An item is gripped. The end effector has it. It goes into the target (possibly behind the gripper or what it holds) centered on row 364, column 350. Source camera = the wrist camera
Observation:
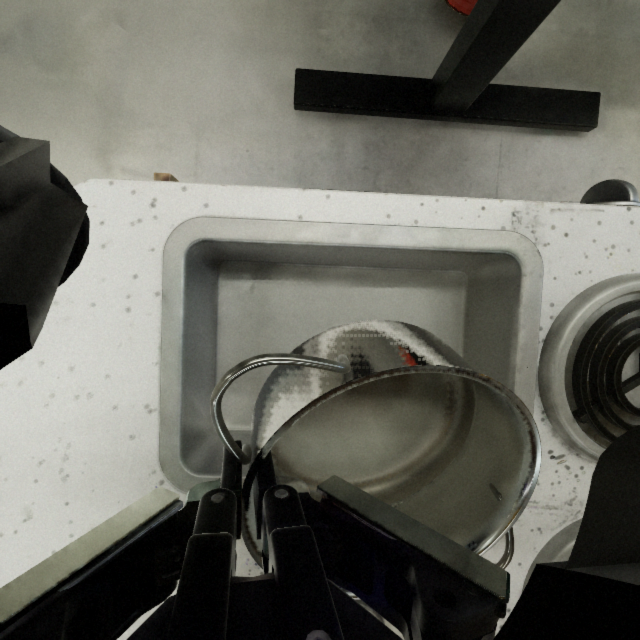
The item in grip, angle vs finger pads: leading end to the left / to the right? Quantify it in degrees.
0 deg

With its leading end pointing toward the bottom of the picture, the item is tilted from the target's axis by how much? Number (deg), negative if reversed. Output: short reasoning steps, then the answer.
Leading end at [359, 410]
50 mm back along its center line: [387, 478]
If it were straight, that would be at [374, 443]
The difference has a component of 39.5 px toward the bottom of the picture
At about 2.25 px/mm, that's 39.5 / 2.25 = 17.6 mm
Its back end leans asin(17.6 / 50) = 21° that way, so its leading end points toward the top of the picture
So: -21

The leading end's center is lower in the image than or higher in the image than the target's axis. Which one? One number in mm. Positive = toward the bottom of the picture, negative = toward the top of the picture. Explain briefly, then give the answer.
Leading end at [359, 410], target at [350, 364]
Gap along the axis ≈ 52.6 mm
Pushed straight in, it lands at [349, 388]
Its miss has a component of 24.8 px toward the bottom of the picture
Scale that way ≈ 1.47 px/mm
Offset = 24.8 / 1.47 = 16.9 mm
So: +16.9

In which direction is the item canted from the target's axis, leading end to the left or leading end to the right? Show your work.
Leading end at [359, 410]
50 mm back along its center line: [387, 478]
If it were straight, that would be at [374, 443]
The difference has a component of 15.3 px to the right
At about 2.29 px/mm, that's 15.3 / 2.29 = 6.7 mm
Its back end leans asin(6.7 / 50) = 8° that way, so its leading end points to the left
So: Left
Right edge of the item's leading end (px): [448, 402]
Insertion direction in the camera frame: [-0.03, -0.06, 1.00]
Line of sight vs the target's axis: 11 deg
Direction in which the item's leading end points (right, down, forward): [-0.17, -0.41, 0.90]
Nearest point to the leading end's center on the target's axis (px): [361, 380]
